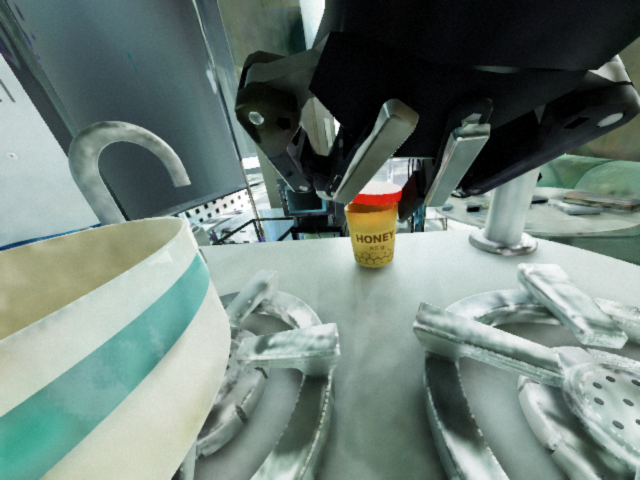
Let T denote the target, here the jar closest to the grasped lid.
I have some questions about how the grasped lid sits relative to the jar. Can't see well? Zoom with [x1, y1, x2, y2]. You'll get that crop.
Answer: [320, 150, 430, 260]
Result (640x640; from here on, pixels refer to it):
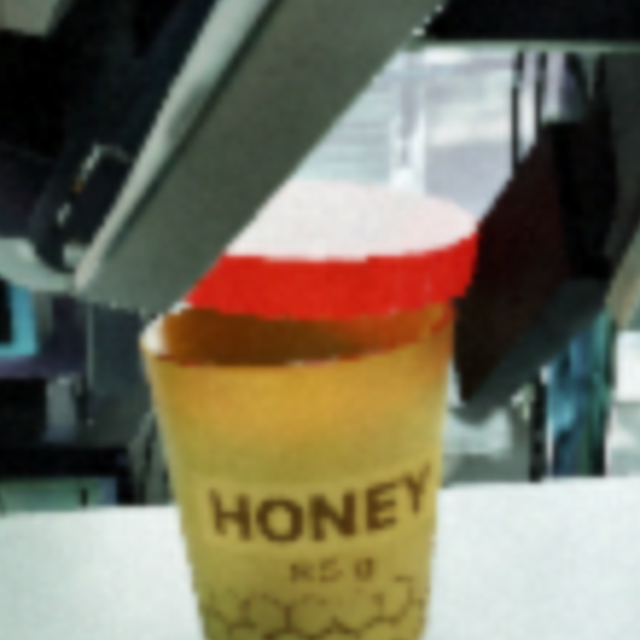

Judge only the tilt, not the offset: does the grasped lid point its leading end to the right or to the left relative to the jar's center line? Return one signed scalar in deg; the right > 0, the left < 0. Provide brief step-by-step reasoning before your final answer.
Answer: Leading end at (290, 267)
10 mm back along its center line: (297, 197)
If it were straight, that would be at (286, 197)
The difference has a component of 10.6 px to the right
At about 7.3 px/mm, that's 10.6 / 7.3 = 1.5 mm
Its rear end leans asin(1.5 / 10) = 9° that way, so its leading end points to the left
=> -9

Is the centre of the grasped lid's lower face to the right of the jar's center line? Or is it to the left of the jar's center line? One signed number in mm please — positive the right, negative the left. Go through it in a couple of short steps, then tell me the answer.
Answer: Leading end at (290, 267), jar at (292, 317)
Gap along the axis ≈ 7.7 mm
Pushed straight on, it lands at (292, 318)
Its miss has a component of 0.7 px to the right
Scale that way ≈ 6.96 px/mm
Offset = 0.7 / 6.96 = 0.1 mm
=> 0.1

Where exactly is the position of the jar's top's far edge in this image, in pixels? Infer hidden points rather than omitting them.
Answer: (290, 278)

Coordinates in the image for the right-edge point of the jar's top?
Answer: (455, 302)

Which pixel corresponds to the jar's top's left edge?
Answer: (139, 332)

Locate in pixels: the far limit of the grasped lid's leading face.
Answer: (288, 226)

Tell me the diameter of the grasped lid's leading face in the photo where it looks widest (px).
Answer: 356

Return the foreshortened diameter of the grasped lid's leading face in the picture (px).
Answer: 93

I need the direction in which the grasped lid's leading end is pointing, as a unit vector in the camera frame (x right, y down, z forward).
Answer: [0.02, 0.89, 0.46]
